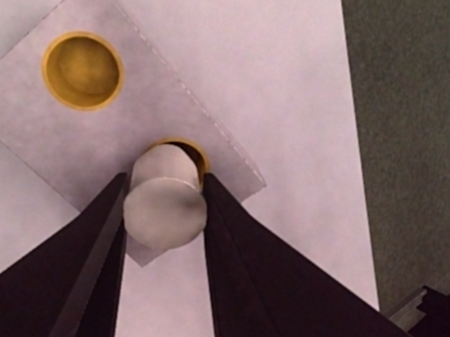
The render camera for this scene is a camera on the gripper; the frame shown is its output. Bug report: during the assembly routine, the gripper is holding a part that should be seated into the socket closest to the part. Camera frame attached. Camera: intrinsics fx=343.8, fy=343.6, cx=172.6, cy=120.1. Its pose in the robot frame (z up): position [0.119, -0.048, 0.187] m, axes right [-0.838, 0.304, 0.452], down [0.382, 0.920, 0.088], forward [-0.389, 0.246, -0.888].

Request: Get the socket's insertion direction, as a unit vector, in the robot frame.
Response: [-0.48, -0.12, -0.87]
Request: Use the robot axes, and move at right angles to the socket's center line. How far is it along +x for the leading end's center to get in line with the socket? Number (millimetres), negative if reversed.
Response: -3.0
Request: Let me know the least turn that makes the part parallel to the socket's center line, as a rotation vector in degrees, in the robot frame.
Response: [-1, 0, 1]
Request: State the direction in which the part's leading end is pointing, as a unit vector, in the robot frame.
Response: [-0.48, -0.11, -0.87]
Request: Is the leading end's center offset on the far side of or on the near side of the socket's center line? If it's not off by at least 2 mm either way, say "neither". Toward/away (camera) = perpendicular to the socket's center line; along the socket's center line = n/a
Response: neither
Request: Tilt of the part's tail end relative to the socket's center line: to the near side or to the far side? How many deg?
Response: Near side, 1°
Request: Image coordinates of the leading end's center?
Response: (164, 173)
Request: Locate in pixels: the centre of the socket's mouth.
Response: (174, 170)
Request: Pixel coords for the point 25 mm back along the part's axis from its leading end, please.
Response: (164, 213)
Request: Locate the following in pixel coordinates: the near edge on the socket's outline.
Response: (173, 141)
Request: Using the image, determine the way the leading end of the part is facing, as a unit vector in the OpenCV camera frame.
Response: [-0.02, -0.36, 0.93]
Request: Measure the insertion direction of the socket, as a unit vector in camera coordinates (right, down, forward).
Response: [-0.03, -0.37, 0.93]
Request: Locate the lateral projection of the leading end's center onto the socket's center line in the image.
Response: (174, 173)
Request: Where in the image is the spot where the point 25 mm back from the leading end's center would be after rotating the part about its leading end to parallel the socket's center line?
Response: (165, 214)
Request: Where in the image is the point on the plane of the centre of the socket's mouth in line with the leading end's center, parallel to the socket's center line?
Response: (164, 170)
